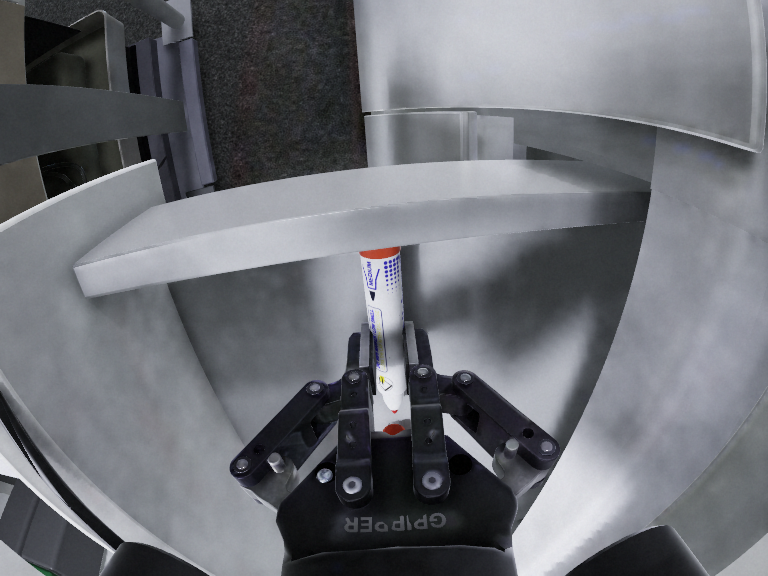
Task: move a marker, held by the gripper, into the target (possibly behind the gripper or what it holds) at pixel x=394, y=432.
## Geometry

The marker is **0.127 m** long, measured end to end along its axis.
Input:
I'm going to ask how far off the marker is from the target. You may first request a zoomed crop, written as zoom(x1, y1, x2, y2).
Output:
zoom(360, 390, 460, 490)
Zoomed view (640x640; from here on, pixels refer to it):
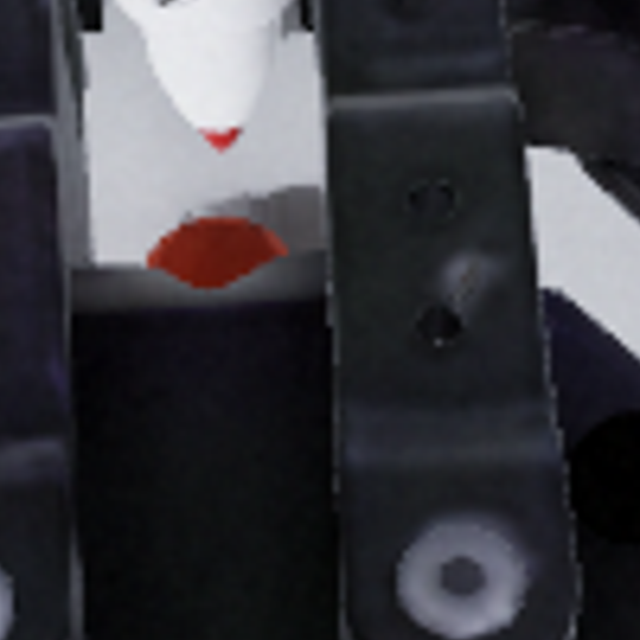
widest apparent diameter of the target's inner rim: 128 px
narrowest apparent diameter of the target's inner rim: 99 px
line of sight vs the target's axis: 36°
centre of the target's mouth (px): (217, 272)
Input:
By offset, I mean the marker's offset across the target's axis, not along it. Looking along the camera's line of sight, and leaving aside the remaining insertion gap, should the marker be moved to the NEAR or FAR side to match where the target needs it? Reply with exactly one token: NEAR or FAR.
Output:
FAR
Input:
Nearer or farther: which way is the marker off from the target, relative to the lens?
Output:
Nearer
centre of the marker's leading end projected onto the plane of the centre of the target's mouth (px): (234, 288)
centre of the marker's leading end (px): (223, 148)
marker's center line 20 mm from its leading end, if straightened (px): (213, 22)
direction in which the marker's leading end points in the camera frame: [0.08, 0.86, 0.50]
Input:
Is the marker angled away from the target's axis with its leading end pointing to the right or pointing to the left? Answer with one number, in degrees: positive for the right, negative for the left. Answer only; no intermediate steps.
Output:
0
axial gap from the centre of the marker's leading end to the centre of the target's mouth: 26 mm
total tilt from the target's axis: 1°
